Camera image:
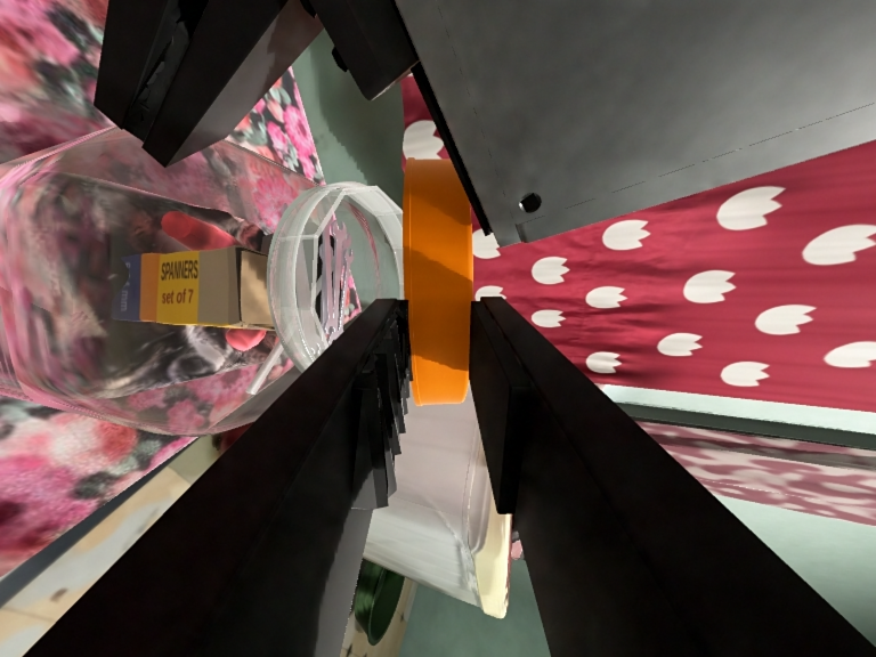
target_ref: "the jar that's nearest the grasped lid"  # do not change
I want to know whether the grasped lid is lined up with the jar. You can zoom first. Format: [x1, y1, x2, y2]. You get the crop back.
[180, 90, 570, 480]
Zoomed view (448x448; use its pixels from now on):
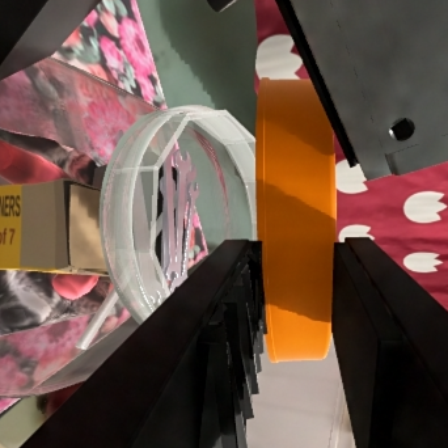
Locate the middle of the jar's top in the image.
(236, 232)
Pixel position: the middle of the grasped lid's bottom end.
(272, 229)
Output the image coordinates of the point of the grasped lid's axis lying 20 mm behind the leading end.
(316, 229)
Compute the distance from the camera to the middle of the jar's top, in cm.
14.6 cm
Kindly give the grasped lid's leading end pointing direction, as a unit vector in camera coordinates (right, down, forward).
[-1.00, 0.02, -0.01]
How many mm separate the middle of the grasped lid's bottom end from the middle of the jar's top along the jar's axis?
20 mm
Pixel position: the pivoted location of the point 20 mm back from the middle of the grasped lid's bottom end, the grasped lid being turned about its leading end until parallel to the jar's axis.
(315, 229)
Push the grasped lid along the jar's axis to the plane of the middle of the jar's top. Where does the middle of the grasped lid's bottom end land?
(233, 229)
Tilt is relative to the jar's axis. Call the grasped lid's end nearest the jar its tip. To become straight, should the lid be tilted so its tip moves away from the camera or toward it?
It should be tilted so its tip moves away from the camera.
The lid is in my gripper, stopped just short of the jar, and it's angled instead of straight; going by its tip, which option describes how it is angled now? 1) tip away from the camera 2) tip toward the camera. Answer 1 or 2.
2
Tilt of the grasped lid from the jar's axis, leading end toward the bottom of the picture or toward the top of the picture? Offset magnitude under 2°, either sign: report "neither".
neither
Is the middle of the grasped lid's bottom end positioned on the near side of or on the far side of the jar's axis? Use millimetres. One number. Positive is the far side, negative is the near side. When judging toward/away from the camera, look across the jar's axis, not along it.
-2
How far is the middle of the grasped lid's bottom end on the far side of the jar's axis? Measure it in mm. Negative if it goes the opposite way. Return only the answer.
-2
